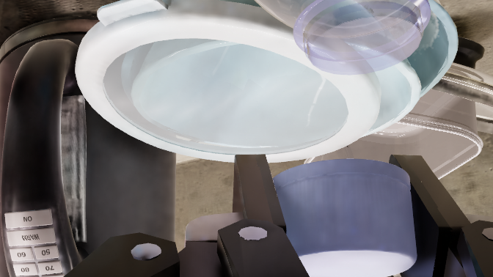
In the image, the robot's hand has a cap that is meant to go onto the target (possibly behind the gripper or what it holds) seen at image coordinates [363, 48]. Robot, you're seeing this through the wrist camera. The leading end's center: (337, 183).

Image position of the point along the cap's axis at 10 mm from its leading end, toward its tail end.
(341, 228)
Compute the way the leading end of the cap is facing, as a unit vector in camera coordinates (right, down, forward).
[0.00, -0.93, 0.38]
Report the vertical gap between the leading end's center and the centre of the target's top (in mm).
29.7
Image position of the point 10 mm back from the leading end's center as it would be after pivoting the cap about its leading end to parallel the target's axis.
(343, 227)
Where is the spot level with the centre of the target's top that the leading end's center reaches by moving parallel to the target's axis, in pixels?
(321, 65)
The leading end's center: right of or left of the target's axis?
Left
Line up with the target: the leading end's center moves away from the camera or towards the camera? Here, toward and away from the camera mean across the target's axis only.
Towards
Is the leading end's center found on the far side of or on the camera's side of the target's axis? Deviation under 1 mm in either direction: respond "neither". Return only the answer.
Far side
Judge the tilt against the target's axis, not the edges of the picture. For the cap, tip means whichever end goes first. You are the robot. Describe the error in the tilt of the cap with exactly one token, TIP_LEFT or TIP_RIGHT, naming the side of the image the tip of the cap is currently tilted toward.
TIP_RIGHT
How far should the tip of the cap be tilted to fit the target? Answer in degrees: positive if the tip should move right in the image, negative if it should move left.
-3°
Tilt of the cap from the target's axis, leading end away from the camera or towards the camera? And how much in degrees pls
0°
